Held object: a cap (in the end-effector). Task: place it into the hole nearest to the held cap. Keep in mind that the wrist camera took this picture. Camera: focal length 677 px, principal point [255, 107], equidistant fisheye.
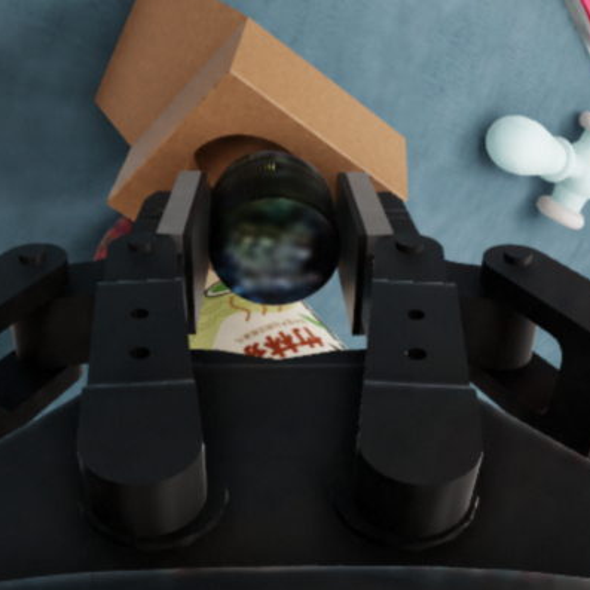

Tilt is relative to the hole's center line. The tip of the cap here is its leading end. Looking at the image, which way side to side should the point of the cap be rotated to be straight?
Right
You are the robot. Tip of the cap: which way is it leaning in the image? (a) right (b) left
b
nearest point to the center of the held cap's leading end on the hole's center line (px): [243, 208]
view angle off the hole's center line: 43°
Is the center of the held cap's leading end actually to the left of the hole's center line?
no
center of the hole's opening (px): [248, 189]
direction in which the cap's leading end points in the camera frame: [-0.01, -0.42, 0.91]
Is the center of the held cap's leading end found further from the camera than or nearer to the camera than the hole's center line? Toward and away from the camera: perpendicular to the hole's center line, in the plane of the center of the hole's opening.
nearer
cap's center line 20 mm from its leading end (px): [274, 254]
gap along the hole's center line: 7 mm
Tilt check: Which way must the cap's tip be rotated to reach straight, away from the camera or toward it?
The tip must be rotated 12° toward the camera.
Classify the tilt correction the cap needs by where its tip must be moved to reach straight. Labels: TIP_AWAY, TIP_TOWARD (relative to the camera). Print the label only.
TIP_TOWARD
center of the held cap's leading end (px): [271, 204]
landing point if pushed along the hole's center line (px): [275, 185]
